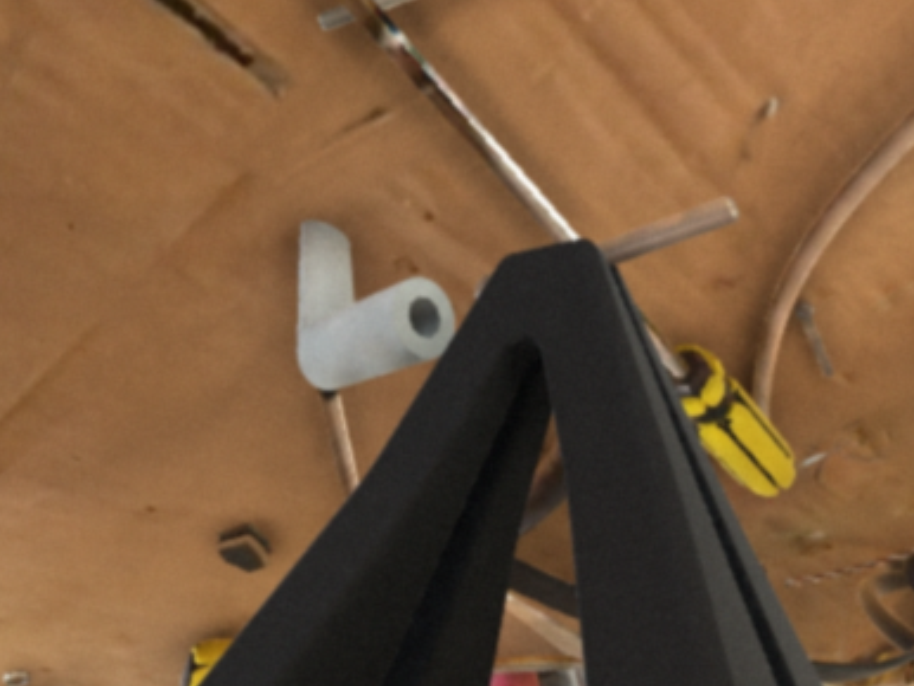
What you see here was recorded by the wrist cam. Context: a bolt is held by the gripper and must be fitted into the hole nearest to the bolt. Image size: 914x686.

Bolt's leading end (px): (480, 299)
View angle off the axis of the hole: 42°
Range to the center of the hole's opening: 10.8 cm
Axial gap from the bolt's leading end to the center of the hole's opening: 1.3 cm
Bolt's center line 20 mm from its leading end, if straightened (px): (588, 259)
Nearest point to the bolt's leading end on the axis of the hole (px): (479, 296)
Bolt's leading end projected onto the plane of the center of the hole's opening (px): (425, 319)

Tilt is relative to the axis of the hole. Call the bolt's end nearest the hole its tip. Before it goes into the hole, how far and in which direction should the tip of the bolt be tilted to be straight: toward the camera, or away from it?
14° away from the camera

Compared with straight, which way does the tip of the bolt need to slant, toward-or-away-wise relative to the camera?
Away from the camera
